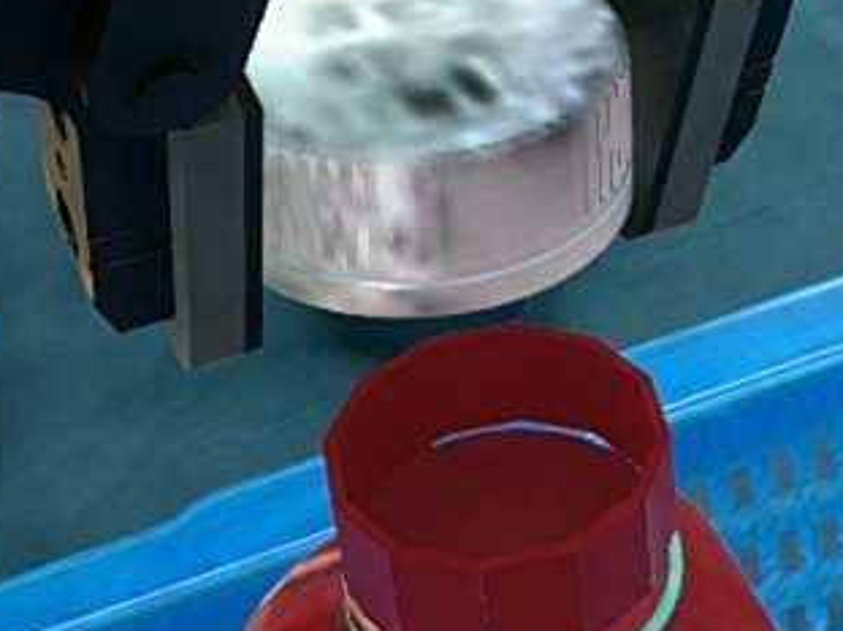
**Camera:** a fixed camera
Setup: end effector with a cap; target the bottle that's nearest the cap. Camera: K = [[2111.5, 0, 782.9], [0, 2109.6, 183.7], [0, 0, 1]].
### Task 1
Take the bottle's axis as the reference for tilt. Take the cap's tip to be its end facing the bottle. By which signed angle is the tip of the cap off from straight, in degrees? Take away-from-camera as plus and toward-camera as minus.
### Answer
-2°
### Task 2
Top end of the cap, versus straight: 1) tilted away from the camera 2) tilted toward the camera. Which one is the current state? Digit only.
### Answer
1
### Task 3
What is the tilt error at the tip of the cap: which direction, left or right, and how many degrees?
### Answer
Left, 3°
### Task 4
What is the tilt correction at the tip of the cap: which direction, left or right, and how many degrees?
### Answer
Right, 3°
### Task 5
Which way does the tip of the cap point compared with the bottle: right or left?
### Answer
Left
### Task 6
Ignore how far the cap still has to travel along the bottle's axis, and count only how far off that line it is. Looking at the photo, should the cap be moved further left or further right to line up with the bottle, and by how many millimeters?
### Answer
Further right, 4 mm
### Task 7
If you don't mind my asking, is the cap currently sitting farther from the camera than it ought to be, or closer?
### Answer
farther
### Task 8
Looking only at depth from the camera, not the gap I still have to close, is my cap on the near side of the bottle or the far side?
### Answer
It's on the far side.
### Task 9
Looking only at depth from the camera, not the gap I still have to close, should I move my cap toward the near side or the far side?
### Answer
Toward the near side.
